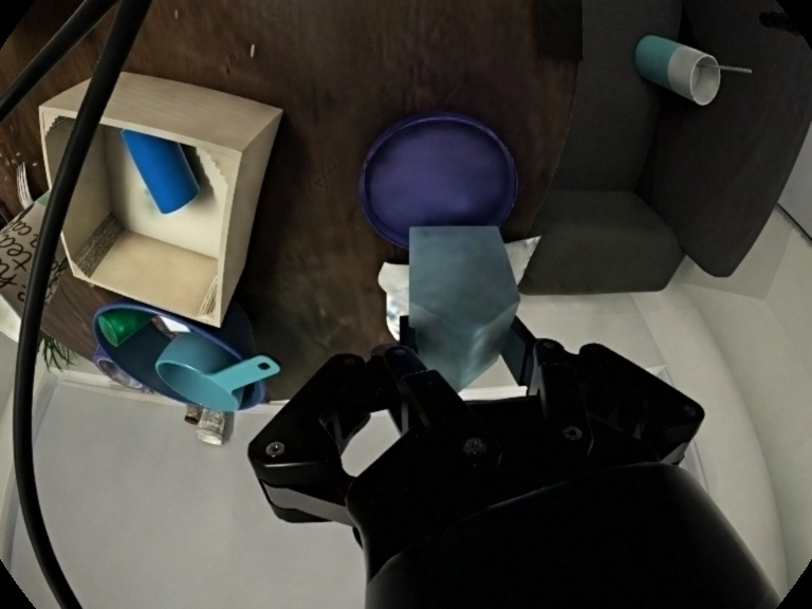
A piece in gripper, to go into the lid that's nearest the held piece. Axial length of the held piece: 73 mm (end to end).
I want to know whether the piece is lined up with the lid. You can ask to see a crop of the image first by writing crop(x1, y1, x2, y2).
crop(280, 40, 640, 400)
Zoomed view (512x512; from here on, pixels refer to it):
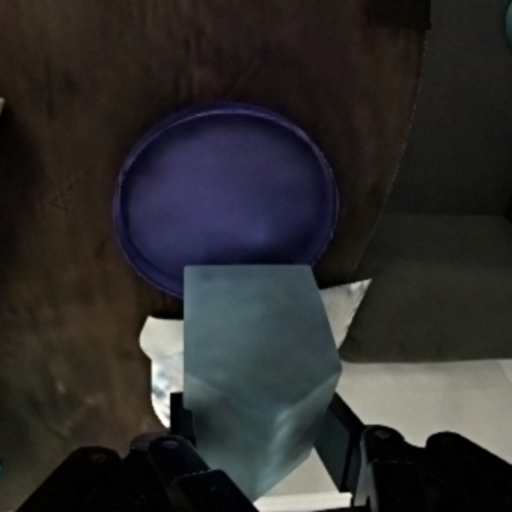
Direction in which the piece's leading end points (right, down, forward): [-0.03, -0.76, 0.65]
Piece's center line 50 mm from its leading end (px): [259, 411]
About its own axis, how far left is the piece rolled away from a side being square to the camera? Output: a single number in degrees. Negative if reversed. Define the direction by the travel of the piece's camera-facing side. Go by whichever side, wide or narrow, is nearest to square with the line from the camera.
-13
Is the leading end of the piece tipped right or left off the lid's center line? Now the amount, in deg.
0°
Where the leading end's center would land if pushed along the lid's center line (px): [235, 277]
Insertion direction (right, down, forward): [-0.03, -0.76, 0.65]
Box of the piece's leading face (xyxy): [183, 263, 310, 356]
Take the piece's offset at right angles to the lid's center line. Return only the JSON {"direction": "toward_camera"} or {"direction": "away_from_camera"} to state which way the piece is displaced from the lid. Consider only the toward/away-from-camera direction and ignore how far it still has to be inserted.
{"direction": "away_from_camera"}
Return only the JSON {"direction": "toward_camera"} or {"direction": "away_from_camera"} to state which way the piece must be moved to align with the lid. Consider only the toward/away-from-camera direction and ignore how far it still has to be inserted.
{"direction": "toward_camera"}
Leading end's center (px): [242, 312]
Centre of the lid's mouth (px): [227, 219]
